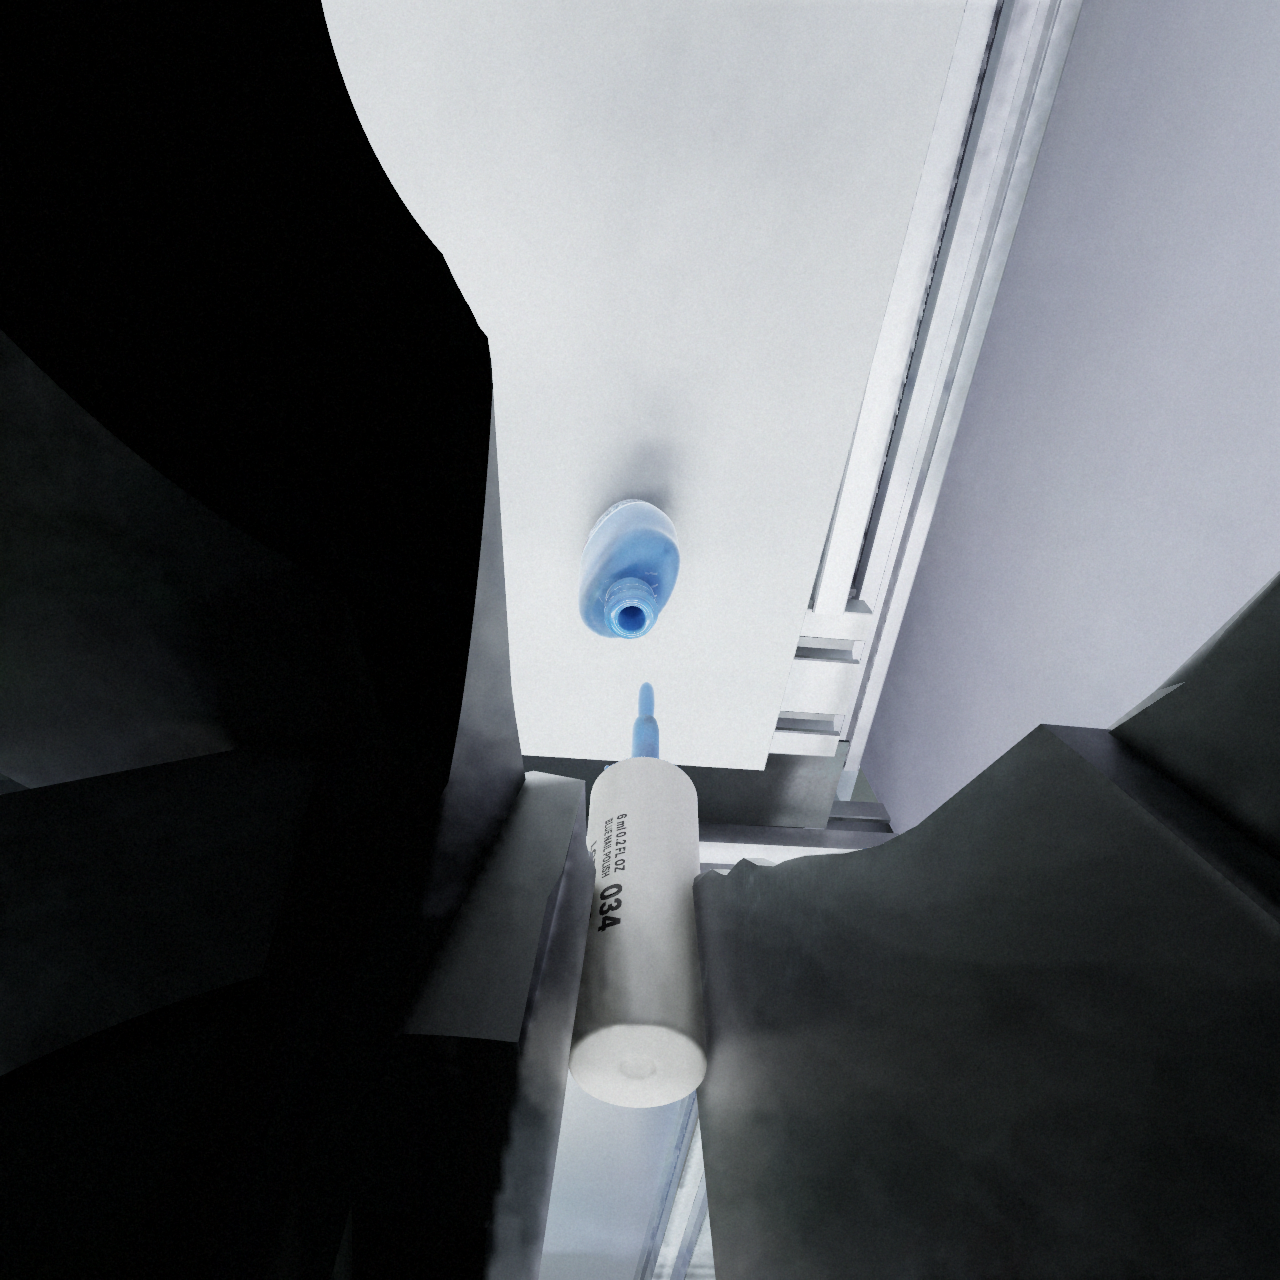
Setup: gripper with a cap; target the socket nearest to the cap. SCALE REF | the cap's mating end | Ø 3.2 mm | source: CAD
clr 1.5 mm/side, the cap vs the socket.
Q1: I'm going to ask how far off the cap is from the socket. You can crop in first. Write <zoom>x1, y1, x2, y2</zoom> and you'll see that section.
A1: <zoom>500, 570, 750, 820</zoom>
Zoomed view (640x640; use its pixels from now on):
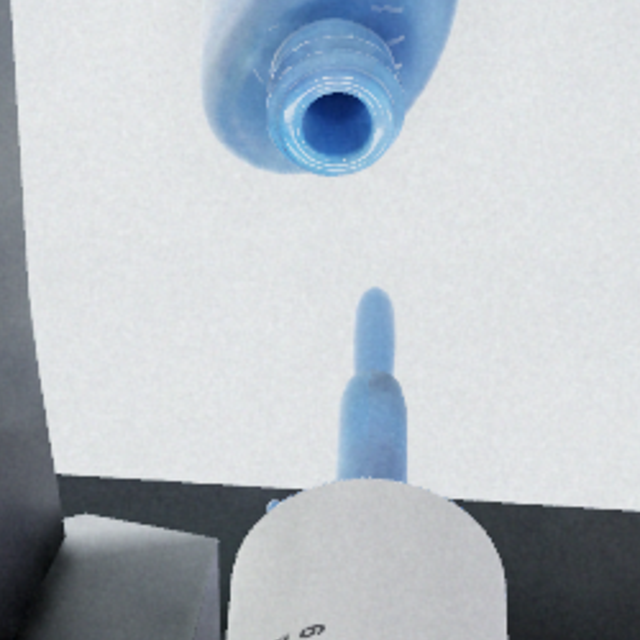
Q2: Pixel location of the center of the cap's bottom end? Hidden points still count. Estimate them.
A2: (375,294)
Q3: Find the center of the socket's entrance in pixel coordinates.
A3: (337,125)
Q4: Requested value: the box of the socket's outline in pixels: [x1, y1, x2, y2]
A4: [303, 94, 371, 156]
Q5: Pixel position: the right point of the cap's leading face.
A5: (393,293)
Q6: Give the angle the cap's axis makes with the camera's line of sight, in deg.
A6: 31°
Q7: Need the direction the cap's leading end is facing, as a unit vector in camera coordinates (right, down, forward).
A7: [0.02, -0.47, 0.88]
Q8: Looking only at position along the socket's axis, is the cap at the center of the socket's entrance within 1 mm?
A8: No
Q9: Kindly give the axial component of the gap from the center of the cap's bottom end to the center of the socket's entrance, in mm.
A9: 29.7 mm
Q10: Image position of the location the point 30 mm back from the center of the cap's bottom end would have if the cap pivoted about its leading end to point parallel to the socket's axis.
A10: (400,539)
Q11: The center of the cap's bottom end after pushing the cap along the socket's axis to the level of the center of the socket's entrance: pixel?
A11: (358,124)
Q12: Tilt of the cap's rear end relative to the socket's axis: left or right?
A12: Left
